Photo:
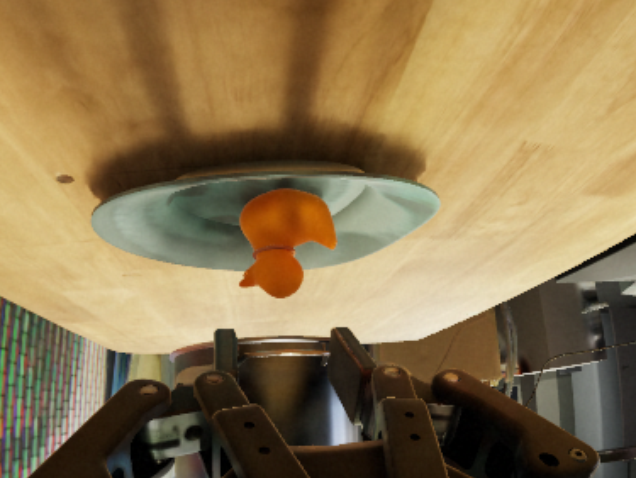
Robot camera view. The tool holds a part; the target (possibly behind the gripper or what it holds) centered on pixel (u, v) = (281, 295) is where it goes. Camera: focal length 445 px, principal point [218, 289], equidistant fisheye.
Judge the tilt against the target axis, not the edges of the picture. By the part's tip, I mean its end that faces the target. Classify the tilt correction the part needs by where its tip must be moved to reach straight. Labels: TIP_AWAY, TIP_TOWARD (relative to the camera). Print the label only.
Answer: TIP_TOWARD
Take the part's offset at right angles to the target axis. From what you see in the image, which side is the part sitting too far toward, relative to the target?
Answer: The left
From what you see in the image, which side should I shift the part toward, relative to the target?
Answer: The right
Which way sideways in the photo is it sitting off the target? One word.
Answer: left
